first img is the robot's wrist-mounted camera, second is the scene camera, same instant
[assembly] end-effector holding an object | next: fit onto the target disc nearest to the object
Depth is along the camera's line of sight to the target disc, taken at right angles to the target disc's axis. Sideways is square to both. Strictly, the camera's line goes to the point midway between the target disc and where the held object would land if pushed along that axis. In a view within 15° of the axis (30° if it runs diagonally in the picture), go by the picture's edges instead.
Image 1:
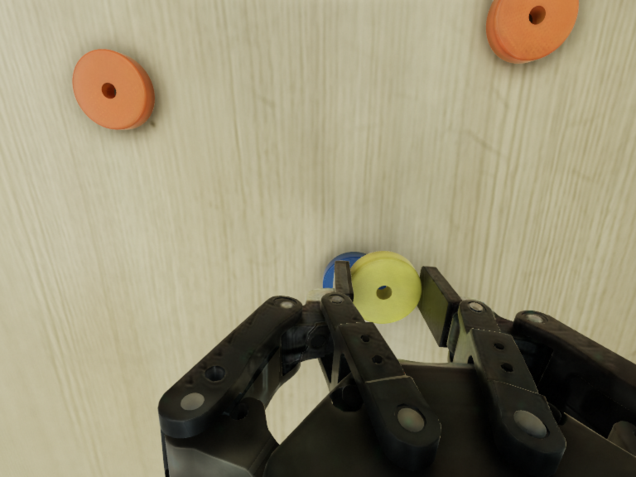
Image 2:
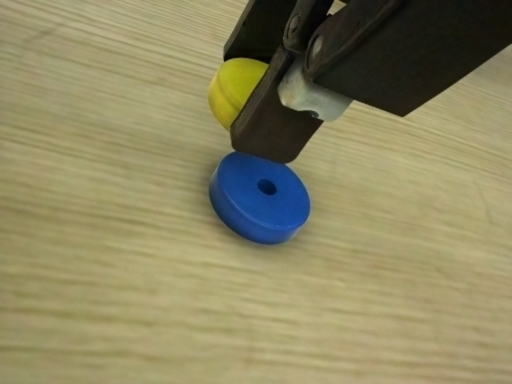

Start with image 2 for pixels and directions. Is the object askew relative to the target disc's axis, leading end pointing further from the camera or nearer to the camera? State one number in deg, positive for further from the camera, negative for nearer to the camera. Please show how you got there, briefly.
If it were straight, the object would be seen about 57° from end-on
It's seen about 58° from end-on
Its back end leans 58 - 57 = 1° further from the camera, so its leading end points nearer to the camera
Answer: -1

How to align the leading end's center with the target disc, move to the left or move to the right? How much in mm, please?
right, 16.6 mm

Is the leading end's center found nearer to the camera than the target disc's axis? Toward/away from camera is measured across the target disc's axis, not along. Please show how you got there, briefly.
Image 2: leading end at (255, 115), target disc at (266, 186)
Image 1: leading end at (381, 283), target disc at (354, 286)
Let g be the gap along the axis, d the offset away from image 2's camera, and s the offset to the right in image 2
s ≈ -16.6 mm
In image 2 it looks 17.6 mm out along the axis: 0.78 g + 0.62 d + 0.03 s = 17.6
In image 1 it looks 13.8 mm across the axis (right is positive): 0.76 d - 0.65 s = 13.8
Solving: g = 20.1 mm, d = 4.0 mm
Answer: no

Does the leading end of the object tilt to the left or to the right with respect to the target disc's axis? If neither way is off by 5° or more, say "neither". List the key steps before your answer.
Leading end at (255, 115)
10 mm back along its center line: (269, 93)
If it were straight, that would be at (268, 93)
The difference has a component of 0.4 px to the right
At about 3.05 px/mm, that's 0.4 / 3.05 = 0.1 mm
Its back end leans asin(0.1 / 10) = 1° that way, so its leading end points to the left
Answer: neither
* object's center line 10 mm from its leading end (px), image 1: (384, 292)
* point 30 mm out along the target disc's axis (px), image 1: (359, 314)
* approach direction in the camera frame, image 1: [0.03, -0.32, 0.95]
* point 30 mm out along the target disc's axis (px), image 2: (307, 127)
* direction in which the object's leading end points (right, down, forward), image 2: [-0.46, 0.64, 0.62]
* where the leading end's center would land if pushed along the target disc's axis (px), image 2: (231, 155)
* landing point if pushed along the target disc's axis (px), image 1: (375, 267)
